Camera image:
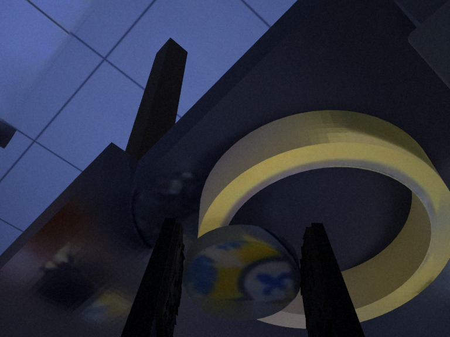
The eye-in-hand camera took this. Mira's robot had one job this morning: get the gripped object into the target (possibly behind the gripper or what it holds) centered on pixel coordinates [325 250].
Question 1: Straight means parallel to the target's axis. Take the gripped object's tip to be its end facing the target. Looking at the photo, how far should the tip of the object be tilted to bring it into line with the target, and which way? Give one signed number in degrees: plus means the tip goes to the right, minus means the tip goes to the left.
-1.8°
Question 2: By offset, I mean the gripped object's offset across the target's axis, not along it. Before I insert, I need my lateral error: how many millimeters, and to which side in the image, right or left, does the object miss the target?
33 mm, left
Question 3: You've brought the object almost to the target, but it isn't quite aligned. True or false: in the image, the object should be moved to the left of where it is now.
False
